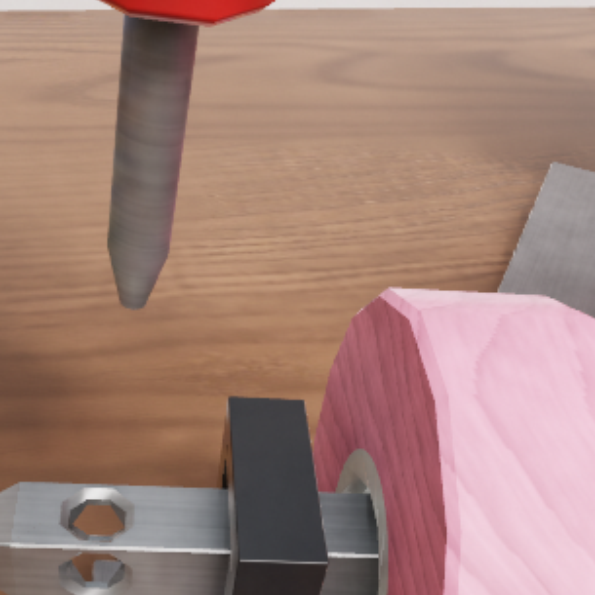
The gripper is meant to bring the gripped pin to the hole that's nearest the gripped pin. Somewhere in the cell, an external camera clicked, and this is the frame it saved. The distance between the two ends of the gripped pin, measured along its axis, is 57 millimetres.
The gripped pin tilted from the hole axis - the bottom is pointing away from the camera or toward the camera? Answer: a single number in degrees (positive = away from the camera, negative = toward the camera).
+2

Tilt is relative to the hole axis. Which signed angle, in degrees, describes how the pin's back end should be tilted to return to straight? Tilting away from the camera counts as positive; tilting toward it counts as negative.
+2°

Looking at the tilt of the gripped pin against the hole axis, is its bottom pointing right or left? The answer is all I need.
left

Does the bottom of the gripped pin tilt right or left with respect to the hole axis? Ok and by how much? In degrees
4° left

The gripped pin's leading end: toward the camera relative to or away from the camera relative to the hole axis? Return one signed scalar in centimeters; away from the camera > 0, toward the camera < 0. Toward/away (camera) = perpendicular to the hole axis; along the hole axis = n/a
-0.23

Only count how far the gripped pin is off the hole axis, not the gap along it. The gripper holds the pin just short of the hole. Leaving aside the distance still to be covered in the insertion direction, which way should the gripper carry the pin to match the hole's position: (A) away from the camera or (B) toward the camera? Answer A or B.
A

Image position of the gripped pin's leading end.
(132, 303)

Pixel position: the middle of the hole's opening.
(97, 514)

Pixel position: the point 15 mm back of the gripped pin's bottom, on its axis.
(148, 149)

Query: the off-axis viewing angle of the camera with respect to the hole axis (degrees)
43

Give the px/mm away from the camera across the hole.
5.9

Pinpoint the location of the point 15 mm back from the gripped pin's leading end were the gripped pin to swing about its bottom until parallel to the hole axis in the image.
(135, 145)

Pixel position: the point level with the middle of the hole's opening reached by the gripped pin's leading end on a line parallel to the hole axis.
(128, 528)
